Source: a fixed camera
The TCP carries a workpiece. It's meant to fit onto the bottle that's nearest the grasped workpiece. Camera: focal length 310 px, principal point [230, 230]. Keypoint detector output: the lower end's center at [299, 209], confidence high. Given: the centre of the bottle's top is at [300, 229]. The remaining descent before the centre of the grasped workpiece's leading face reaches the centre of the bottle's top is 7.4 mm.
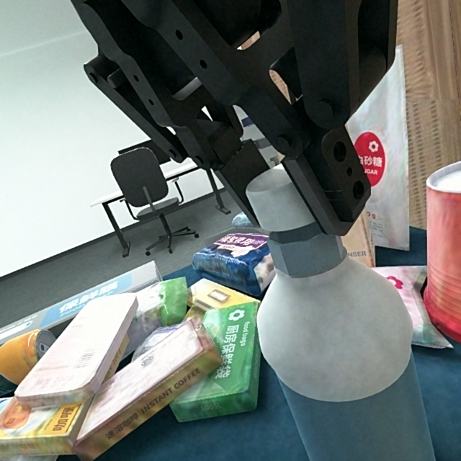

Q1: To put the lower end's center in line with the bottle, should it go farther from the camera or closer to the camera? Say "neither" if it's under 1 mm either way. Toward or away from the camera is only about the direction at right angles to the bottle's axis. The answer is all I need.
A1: Closer
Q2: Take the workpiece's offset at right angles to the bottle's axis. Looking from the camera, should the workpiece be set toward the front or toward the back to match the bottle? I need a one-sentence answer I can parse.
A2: It should be set toward the front.
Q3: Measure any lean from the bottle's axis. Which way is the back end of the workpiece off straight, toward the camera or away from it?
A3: Toward the camera, by 5°.
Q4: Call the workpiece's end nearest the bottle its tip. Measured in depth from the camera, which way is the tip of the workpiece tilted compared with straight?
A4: Away from the camera
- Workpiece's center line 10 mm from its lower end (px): [291, 188]
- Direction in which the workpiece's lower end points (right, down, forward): [0.41, 0.85, 0.34]
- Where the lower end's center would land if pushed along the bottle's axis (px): [303, 224]
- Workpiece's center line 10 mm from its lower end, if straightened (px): [292, 187]
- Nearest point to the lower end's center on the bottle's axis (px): [295, 213]
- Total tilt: 6°
